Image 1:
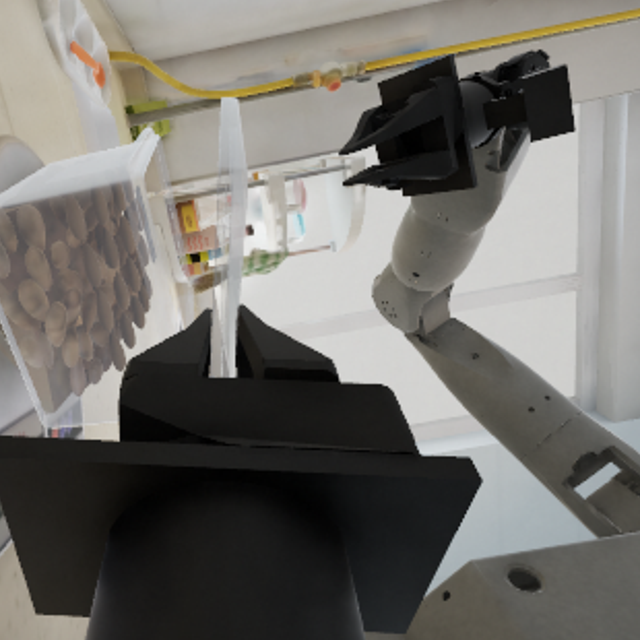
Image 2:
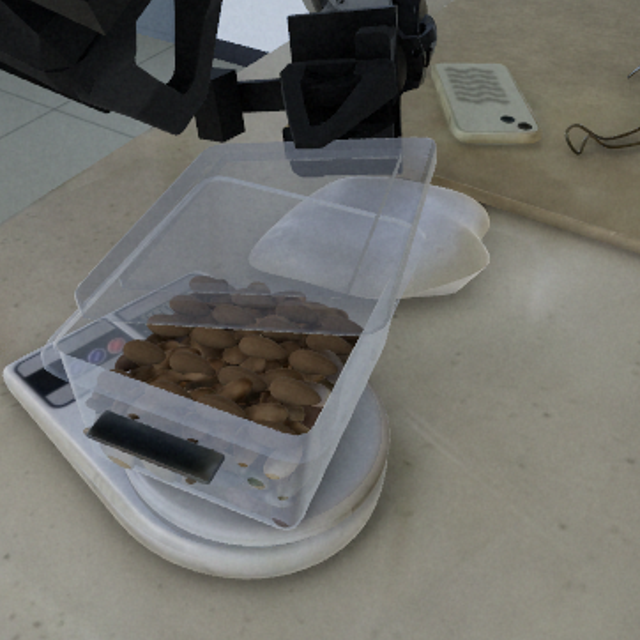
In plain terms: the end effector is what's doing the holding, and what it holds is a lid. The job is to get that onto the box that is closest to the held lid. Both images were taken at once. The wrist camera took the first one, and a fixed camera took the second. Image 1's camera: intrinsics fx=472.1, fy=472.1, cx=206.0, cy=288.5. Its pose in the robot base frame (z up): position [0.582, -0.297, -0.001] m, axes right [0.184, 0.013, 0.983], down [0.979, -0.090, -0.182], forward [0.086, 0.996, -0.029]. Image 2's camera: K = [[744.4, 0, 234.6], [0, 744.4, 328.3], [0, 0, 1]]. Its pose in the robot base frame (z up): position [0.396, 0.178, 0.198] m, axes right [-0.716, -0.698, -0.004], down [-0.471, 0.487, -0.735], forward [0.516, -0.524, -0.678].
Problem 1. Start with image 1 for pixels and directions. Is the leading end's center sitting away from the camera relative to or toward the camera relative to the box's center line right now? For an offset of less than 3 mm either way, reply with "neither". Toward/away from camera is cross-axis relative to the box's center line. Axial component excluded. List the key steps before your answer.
Image 1: leading end at [215, 242], box at [175, 253]
Image 2: leading end at [276, 227], box at [250, 281]
Let g be the gap along the axis, d the offset away from image 1's camera, and s the offset downward in image 1
s ≈ -1.8 mm
In image 1 it looks 22.6 mm out along the axis: 1.0 g + 0.08 d = 22.6
In image 2 it looks 11.7 mm across the axis (right is positive): -0.68 d - 0.73 s = 11.7
Solving: g = 23.8 mm, d = -15.3 mm
So: toward
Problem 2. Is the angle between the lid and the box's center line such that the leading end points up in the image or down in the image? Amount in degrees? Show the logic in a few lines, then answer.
Leading end at [215, 242]
10 mm back along its center line: [233, 243]
If it were straight, that would be at [233, 239]
The difference has a component of 4.1 px down in the image
At about 1.84 px/mm, that's 4.1 / 1.84 = 2.2 mm
Its rear end leans asin(2.2 / 10) = 13° that way, so its leading end points up in the image
So: up, 13 degrees
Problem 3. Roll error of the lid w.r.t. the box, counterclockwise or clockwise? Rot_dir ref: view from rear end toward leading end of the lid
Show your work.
Across its leading end, its midline runs from [211, 335] to [220, 122]
Matched to the box, that would run from [211, 342] to [220, 120]
So it's rolled about 7° counterclockwise
So: counterclockwise
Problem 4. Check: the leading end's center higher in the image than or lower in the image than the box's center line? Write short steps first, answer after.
Leading end at [215, 242], box at [175, 253]
Gap along the axis ≈ 23.9 mm
Pushed straight on, it lands at [172, 250]
Its miss has a component of 3.3 px up in the image
Scale that way ≈ 1.78 px/mm
Offset = 3.3 / 1.78 = 1.9 mm
So: higher
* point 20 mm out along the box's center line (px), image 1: [209, 247]
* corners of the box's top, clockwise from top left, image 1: [158, 132], [192, 291], [199, 426], [139, 174]
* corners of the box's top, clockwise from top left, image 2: [211, 172], [421, 224], [309, 446], [42, 350]
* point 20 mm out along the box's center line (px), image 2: [250, 247]
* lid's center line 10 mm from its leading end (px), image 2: [273, 207]
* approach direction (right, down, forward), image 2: [0.00, 0.74, 0.68]
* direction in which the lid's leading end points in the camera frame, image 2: [0.16, 0.82, 0.54]
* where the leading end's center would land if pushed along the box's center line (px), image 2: [274, 268]
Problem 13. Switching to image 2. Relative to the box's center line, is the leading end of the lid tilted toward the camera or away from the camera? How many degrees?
toward, 9 degrees
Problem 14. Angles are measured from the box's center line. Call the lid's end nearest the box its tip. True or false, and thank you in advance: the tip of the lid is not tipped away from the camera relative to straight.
True
